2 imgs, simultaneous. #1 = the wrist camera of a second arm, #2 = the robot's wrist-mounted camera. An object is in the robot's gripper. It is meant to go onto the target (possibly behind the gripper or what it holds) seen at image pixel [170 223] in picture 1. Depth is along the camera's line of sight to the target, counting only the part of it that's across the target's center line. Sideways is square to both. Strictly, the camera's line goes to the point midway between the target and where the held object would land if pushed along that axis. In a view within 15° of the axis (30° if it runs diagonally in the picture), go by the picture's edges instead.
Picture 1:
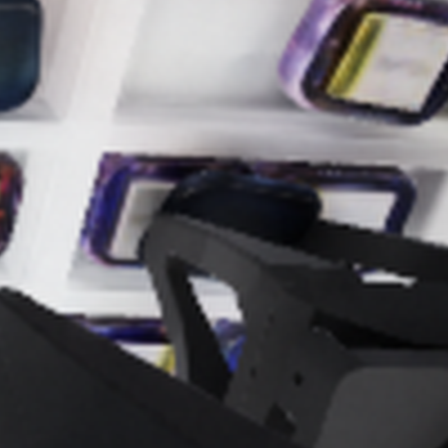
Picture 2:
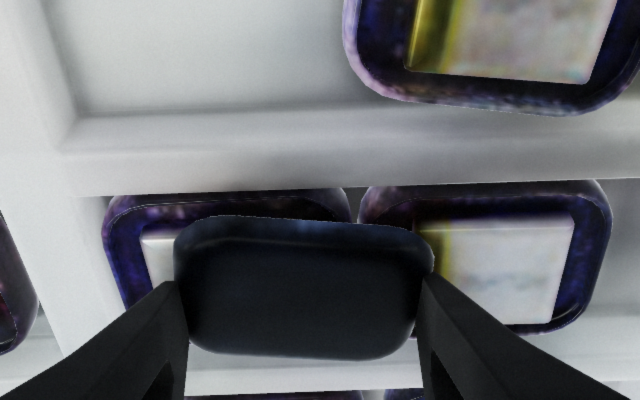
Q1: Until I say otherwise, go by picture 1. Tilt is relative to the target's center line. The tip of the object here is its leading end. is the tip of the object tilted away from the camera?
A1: no
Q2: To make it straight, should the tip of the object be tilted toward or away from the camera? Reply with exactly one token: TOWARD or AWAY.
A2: AWAY
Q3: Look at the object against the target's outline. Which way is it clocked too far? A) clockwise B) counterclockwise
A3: A
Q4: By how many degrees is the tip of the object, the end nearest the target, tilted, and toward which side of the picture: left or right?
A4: 5° to the right
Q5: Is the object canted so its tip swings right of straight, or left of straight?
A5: Right
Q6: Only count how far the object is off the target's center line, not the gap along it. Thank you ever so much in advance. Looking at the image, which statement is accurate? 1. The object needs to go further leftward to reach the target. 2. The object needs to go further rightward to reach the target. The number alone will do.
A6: 1
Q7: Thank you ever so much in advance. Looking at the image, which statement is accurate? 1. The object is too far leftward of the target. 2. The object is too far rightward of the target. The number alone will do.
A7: 2
